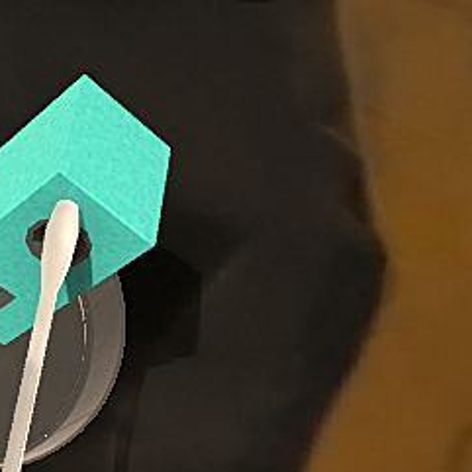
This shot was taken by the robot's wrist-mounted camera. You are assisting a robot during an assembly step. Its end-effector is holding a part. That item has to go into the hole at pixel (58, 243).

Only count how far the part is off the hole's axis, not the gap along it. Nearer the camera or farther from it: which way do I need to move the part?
Farther from it.
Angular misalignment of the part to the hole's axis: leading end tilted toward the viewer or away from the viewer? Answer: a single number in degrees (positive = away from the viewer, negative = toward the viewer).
-16
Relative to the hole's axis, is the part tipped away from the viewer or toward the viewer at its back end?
Away
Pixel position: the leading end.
(68, 199)
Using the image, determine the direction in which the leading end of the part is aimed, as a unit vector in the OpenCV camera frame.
[0.20, -0.91, 0.37]
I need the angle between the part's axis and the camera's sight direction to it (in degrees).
58°
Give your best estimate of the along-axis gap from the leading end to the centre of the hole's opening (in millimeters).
0.1 mm
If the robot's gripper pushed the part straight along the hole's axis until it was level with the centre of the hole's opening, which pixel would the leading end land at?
(68, 199)
